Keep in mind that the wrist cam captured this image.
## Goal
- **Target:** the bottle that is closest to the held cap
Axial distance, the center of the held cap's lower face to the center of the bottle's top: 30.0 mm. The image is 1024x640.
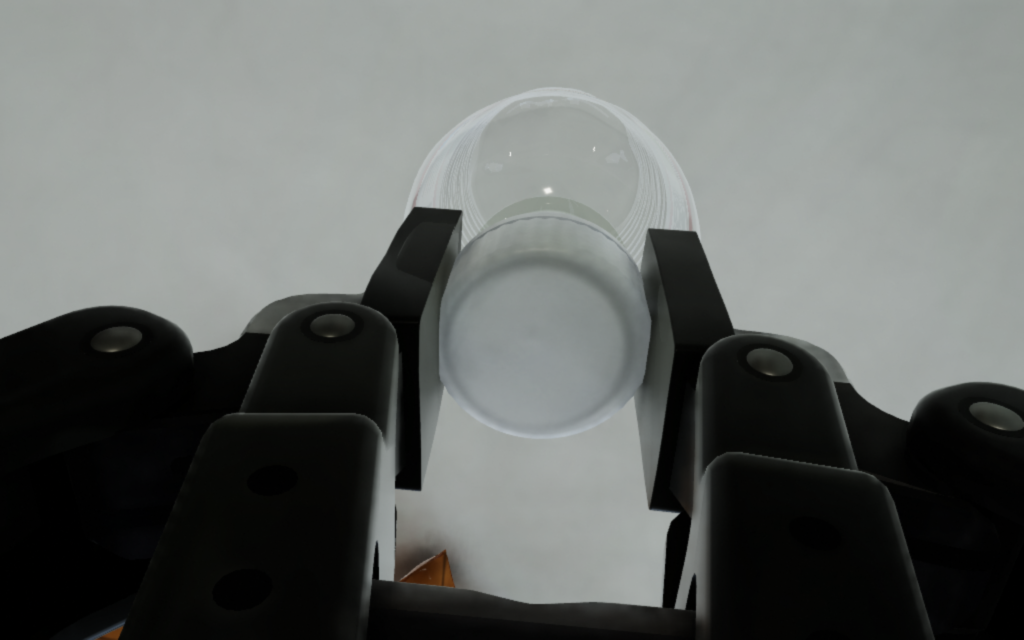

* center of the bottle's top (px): (547, 280)
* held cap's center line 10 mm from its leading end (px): (542, 334)
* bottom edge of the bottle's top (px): (546, 360)
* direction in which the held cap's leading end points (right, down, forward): [0.05, -0.36, 0.93]
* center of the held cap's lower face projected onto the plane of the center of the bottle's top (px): (547, 263)
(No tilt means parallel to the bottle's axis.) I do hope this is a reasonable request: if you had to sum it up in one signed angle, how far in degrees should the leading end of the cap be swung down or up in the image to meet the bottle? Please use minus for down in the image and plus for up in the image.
-5°
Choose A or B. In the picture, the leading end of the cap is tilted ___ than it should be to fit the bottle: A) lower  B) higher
B
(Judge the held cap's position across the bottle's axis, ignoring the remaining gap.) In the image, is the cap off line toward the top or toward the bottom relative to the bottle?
Toward the top
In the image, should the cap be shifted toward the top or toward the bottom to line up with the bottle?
Toward the bottom
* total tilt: 5 degrees
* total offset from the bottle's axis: 3 mm
